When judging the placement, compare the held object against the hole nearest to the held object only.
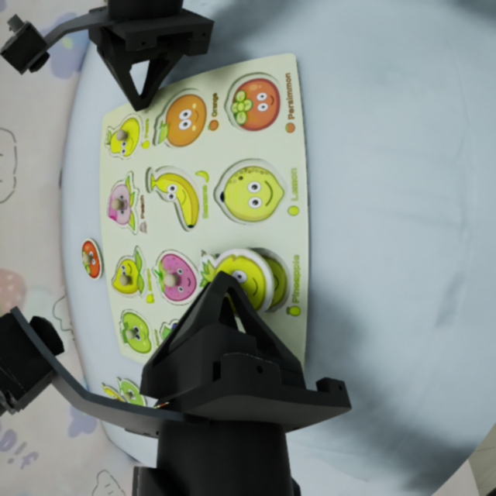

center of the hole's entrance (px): (249, 281)
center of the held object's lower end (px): (233, 283)
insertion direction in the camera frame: [0.36, -0.13, 0.93]
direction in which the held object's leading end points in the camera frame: [0.49, -0.10, 0.87]
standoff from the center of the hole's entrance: 12.7 mm
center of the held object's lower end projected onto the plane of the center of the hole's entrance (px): (240, 279)
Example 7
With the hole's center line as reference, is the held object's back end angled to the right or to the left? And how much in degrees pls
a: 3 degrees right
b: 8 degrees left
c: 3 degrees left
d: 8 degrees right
b
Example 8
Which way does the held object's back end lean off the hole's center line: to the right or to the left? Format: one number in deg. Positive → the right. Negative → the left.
-8
